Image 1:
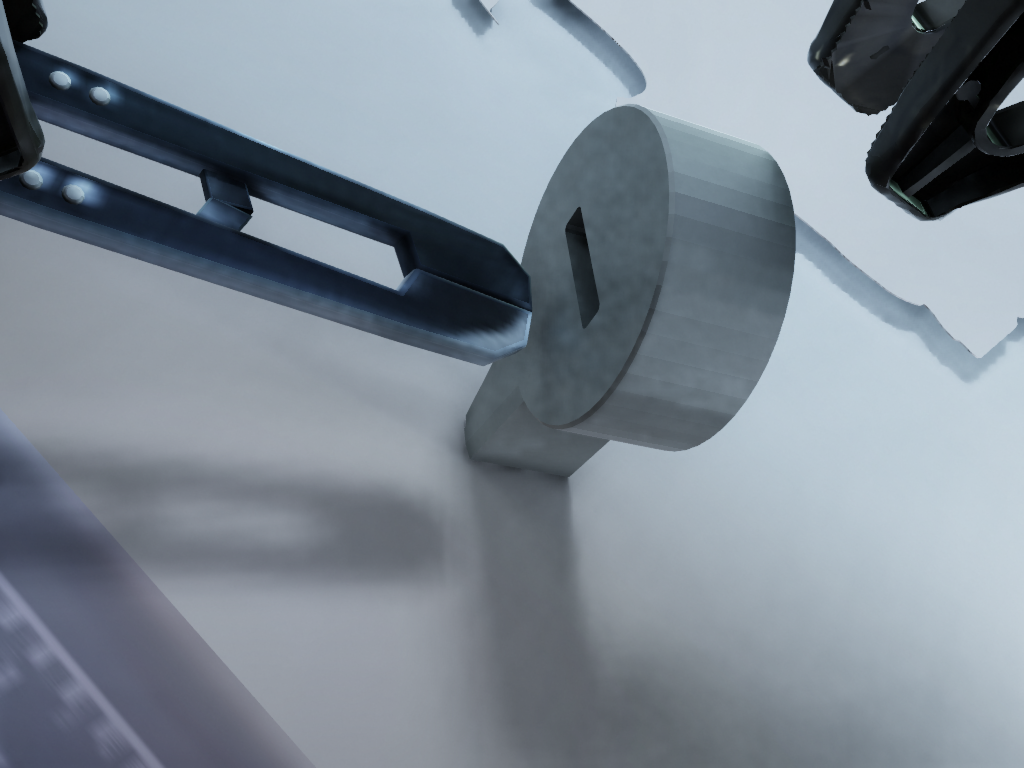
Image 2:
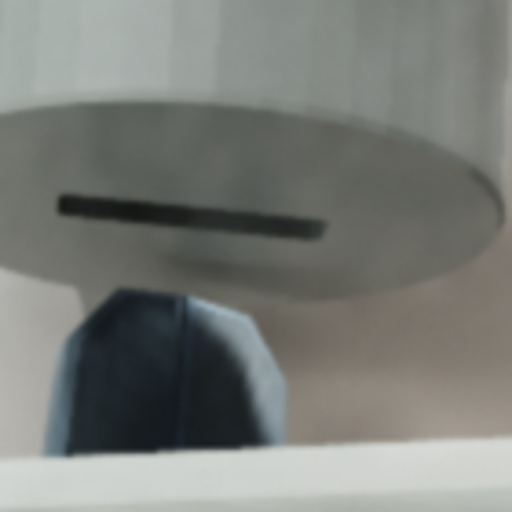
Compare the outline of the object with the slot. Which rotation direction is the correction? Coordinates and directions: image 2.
Counterclockwise
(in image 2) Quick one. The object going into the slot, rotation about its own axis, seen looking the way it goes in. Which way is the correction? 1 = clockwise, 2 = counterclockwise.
2
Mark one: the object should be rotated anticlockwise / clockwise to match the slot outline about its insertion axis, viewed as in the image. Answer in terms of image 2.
anticlockwise
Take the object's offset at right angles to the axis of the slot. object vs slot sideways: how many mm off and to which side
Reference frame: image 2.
1 mm, left
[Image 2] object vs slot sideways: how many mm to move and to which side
1 mm, right
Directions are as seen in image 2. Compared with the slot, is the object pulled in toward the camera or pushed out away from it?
Pushed out
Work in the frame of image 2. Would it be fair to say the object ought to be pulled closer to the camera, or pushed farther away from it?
pulled
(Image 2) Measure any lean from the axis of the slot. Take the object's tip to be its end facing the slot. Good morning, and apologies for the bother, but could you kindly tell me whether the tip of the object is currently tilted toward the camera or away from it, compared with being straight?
Away
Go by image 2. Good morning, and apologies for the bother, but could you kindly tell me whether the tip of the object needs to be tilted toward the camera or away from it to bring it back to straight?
Toward
